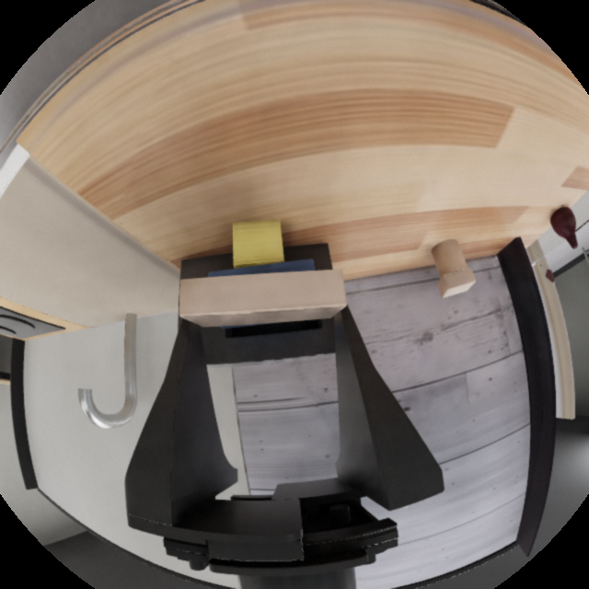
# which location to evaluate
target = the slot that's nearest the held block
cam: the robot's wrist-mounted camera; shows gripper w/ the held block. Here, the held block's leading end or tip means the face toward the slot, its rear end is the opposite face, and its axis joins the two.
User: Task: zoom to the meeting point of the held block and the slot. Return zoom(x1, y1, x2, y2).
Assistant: zoom(220, 220, 400, 400)
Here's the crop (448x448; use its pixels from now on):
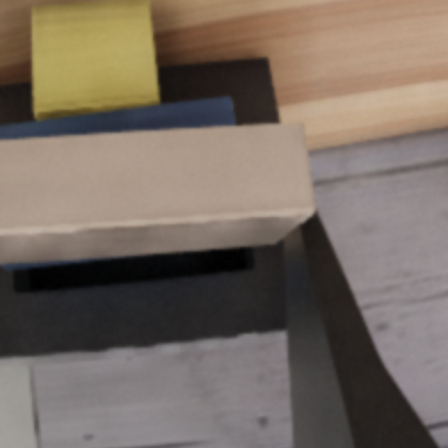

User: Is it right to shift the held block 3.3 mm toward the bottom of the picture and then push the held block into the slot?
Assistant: Not yet. That move goes the wrong way. Swing the held block's rear end 3 degrees left and 5 degrees toward the top of the picture, pivoting on its leading end. Move the held block 3.3 mm toward the top of the picture. Then push it straight in.
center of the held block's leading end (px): (112,219)
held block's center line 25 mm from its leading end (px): (102,185)
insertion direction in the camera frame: [0.00, 0.33, 0.94]
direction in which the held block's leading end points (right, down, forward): [-0.06, 0.25, 0.97]
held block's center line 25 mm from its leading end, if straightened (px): (92,171)
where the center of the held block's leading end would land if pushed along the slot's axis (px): (132,265)
